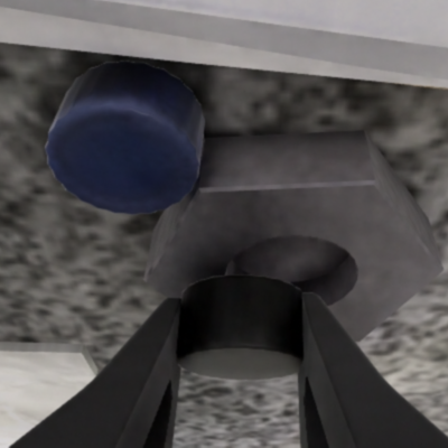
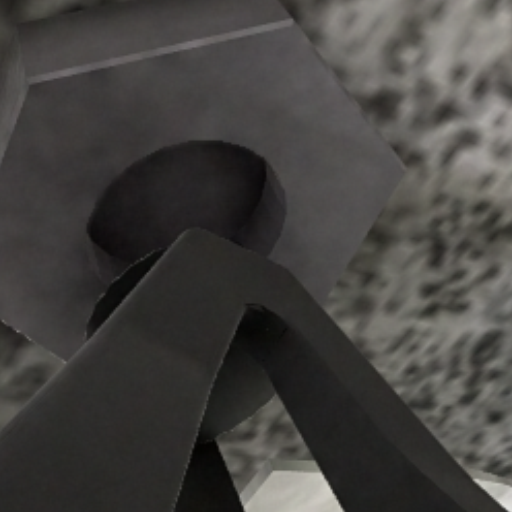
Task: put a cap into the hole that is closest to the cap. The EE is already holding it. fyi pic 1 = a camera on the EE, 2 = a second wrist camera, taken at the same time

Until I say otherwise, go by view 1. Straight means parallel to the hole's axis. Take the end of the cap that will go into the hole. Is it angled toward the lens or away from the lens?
Toward the lens

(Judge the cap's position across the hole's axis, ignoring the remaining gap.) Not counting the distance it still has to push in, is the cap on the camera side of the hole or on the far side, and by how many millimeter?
On the far side, 1 mm.

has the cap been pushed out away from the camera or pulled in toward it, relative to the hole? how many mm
pushed out away from the camera, 1 mm

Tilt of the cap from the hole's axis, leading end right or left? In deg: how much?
right, 1 degree
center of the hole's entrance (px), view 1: (291, 277)
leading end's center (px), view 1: (243, 296)
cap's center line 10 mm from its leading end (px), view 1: (241, 348)
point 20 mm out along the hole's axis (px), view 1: (295, 374)
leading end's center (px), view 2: (171, 304)
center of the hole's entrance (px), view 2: (188, 228)
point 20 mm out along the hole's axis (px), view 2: (235, 348)
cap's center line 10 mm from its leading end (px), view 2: (206, 366)
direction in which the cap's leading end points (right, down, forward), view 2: [-0.42, -0.57, 0.71]
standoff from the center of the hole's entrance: 4 mm
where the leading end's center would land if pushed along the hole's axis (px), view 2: (165, 285)
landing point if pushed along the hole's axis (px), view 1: (243, 281)

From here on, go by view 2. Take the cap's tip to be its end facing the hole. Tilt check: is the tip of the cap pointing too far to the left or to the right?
left

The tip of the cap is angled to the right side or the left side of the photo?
It is angled to the left side.
